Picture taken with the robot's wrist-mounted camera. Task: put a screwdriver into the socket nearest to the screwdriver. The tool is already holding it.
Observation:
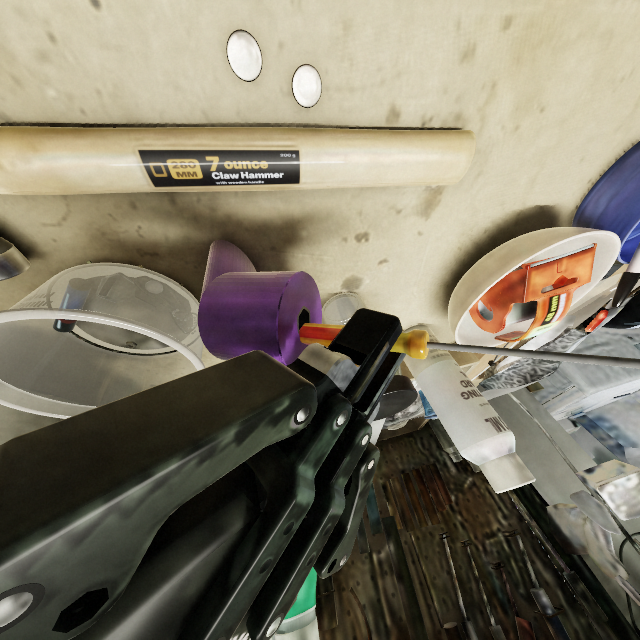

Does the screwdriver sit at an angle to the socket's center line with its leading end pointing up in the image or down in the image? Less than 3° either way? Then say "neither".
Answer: neither

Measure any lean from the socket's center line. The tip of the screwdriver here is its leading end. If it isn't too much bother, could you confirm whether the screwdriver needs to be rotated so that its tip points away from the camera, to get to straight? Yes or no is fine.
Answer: No

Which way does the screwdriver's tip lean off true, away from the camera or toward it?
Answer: Away

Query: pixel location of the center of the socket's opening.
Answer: (304, 321)

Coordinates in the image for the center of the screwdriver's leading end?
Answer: (304, 333)

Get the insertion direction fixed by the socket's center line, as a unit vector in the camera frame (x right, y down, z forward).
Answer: [-0.93, -0.06, 0.37]

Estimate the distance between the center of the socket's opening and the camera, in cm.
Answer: 12.5 cm

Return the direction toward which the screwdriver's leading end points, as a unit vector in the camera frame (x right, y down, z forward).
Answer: [-0.81, -0.04, 0.58]

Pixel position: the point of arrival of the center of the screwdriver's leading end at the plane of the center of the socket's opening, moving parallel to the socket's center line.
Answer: (301, 333)

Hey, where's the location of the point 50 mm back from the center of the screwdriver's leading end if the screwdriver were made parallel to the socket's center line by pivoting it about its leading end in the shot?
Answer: (403, 342)

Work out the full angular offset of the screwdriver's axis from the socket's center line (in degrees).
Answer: 13.9°
